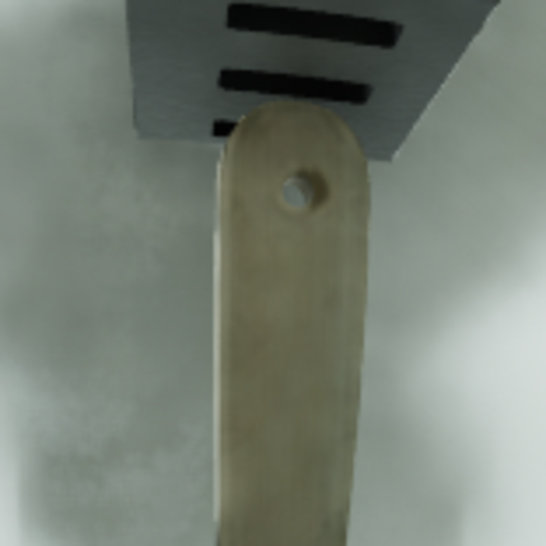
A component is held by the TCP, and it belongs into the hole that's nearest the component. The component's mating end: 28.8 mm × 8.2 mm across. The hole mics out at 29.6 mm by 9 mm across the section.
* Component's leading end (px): (294, 105)
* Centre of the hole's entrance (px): (295, 86)
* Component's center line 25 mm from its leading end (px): (292, 228)
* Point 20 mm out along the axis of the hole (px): (292, 176)
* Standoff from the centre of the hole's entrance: 5 mm
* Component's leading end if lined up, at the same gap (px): (294, 106)
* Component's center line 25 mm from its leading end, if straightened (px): (290, 222)
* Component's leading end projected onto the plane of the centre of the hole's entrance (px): (294, 85)
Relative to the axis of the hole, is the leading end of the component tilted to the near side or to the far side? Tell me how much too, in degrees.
11 degrees to the near side
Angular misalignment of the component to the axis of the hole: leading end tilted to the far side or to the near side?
Near side
